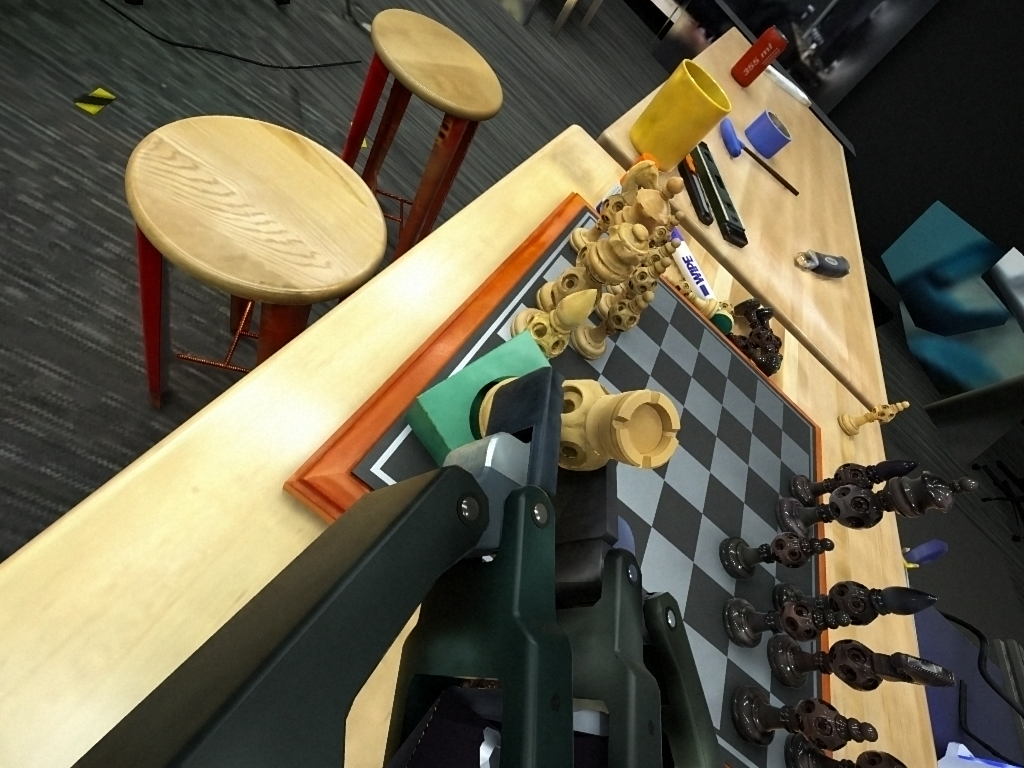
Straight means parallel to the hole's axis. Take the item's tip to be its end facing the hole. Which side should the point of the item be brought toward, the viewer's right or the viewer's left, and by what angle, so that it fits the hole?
The viewer's right, 12°

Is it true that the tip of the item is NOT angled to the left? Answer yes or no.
no

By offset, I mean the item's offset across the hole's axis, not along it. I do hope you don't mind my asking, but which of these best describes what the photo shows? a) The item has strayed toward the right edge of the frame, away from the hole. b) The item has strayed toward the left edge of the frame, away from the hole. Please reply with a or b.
b
